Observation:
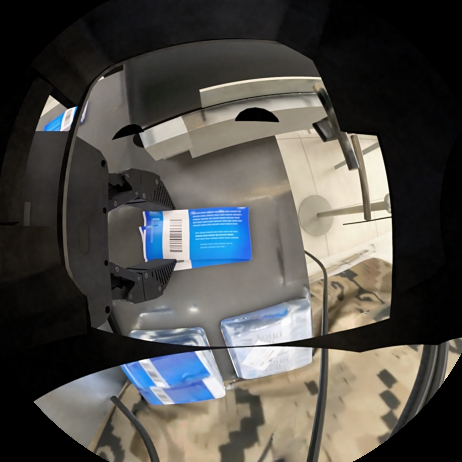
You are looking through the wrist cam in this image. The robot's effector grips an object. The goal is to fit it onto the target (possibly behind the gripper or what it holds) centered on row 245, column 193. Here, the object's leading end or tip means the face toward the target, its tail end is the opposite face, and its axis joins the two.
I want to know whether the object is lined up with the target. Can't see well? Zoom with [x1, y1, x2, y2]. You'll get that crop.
[60, 70, 290, 300]
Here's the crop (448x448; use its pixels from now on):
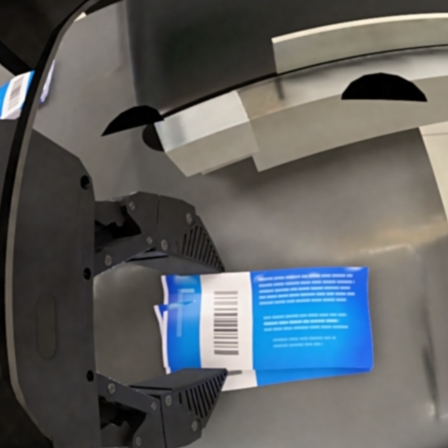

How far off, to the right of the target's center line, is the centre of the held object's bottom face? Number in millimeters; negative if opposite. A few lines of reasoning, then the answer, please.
Leading end at (259, 326), target at (259, 341)
Gap along the axis ≈ 4.3 mm
Pushed straight on, it lands at (260, 326)
Its miss has a component of 1.6 px right
Scale that way ≈ 1.68 px/mm
Offset = 1.6 / 1.68 = 1.0 mm
=> 1.0

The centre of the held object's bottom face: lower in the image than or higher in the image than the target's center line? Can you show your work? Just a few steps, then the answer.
Leading end at (259, 326), target at (259, 341)
Gap along the axis ≈ 4.3 mm
Pushed straight on, it lands at (260, 326)
Its miss has a component of 15.9 px toward the top of the picture
Scale that way ≈ 1.71 px/mm
Offset = 15.9 / 1.71 = 9.3 mm
=> higher

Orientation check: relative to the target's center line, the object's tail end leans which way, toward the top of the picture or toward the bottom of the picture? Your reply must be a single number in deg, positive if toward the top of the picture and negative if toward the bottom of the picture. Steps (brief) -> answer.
Leading end at (259, 326)
10 mm back along its center line: (255, 326)
If it were straight, that would be at (257, 327)
The difference has a component of 0.0 px toward the top of the picture
At about 1.84 px/mm, that's 0.0 / 1.84 = 0.0 mm
Its tail end leans asin(0.0 / 10) = 0° that way
=> 0
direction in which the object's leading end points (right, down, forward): [0.03, 0.00, 1.00]
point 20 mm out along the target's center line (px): (253, 344)
